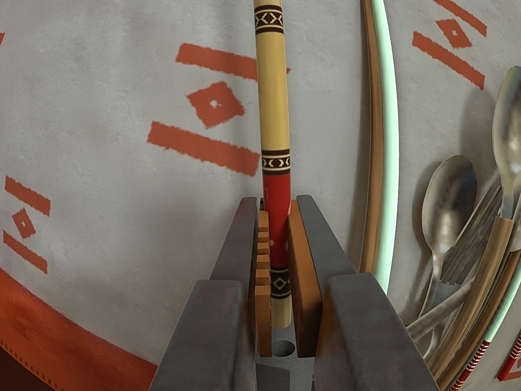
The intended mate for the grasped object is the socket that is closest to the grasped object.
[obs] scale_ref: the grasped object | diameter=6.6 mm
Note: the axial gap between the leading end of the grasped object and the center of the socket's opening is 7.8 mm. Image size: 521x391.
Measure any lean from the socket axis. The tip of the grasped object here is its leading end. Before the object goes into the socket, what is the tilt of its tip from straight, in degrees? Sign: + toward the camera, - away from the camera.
-10.8°
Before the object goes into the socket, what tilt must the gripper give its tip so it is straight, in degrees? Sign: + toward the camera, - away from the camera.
+10.8°
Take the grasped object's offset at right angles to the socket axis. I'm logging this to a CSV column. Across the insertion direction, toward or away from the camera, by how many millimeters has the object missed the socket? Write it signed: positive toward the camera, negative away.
-3
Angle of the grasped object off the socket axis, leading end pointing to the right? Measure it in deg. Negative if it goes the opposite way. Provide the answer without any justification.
-0.1
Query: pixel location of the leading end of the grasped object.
(280, 322)
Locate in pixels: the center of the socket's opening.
(281, 348)
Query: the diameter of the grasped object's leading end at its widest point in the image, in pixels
22 px
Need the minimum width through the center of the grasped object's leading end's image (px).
15 px
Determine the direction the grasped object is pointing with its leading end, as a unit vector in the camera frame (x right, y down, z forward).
[0.05, 0.95, 0.30]
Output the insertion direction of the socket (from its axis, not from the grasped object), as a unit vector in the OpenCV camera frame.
[0.04, 0.99, 0.12]
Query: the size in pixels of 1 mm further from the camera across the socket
2.0
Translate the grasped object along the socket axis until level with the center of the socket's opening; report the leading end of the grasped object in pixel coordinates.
(280, 342)
